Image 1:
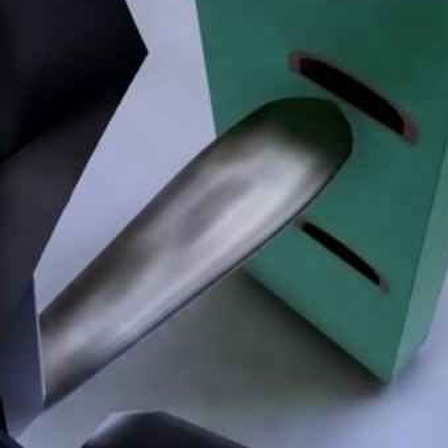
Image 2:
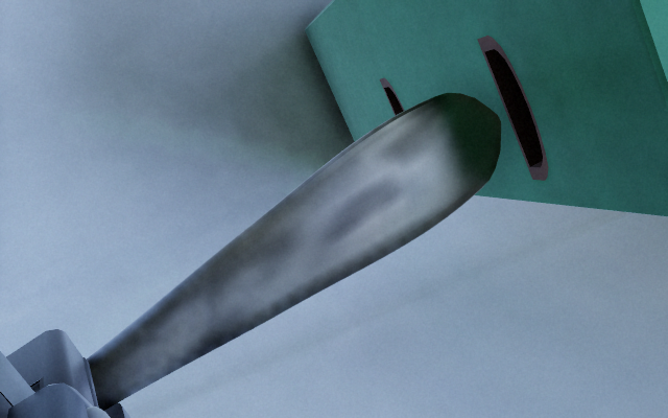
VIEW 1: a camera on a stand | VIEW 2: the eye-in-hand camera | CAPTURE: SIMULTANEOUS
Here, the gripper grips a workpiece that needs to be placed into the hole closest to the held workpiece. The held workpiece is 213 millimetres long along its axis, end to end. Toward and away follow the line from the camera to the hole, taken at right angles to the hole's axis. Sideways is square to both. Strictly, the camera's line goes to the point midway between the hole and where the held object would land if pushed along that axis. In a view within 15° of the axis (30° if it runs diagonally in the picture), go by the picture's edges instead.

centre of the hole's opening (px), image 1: [349, 90]
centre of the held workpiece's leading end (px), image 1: [331, 103]
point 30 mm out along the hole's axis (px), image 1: [241, 190]
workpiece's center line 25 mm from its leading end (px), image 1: [247, 183]
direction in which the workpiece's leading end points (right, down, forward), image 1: [0.61, -0.55, 0.57]
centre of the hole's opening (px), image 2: [517, 109]
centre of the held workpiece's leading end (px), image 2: [496, 118]
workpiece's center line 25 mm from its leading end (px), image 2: [397, 184]
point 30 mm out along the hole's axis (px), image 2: [385, 176]
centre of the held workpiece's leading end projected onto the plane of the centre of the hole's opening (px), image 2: [518, 107]
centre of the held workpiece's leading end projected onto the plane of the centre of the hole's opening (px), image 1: [348, 88]
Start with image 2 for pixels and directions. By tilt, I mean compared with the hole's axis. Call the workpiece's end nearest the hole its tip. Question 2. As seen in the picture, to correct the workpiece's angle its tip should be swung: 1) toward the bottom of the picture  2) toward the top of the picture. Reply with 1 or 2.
1
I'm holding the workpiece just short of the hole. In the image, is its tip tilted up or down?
Up
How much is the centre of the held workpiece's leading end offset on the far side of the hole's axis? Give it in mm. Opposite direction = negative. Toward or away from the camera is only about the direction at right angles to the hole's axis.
-0.4
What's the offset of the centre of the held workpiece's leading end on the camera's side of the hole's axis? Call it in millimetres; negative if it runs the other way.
0.4
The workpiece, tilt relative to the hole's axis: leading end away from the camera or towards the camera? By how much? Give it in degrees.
7° away
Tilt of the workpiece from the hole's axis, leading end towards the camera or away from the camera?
away
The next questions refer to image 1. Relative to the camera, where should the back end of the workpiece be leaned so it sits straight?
Away from the camera
